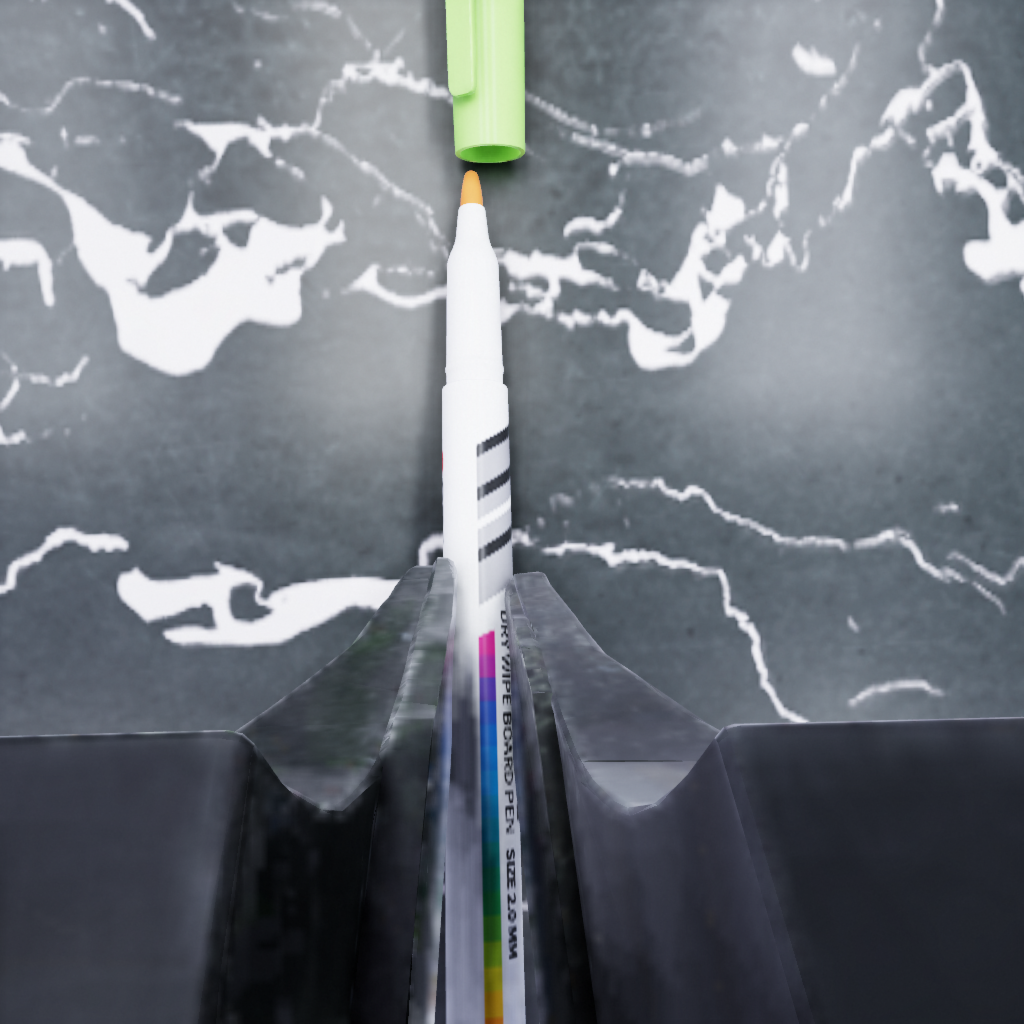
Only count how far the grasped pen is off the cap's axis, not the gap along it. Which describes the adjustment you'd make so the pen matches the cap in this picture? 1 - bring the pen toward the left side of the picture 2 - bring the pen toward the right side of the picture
2
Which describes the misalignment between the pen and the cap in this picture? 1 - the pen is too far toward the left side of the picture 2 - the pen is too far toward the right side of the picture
1
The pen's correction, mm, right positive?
3.1 mm
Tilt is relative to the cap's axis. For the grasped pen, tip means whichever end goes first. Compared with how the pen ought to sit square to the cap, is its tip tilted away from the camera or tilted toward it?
Away from the camera
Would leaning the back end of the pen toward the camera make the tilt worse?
Yes
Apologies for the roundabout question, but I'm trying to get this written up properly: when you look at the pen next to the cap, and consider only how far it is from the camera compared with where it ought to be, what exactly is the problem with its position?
It's too far from the camera
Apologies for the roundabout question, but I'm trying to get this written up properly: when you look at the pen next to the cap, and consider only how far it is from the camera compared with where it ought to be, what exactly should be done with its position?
Move it closer to the camera
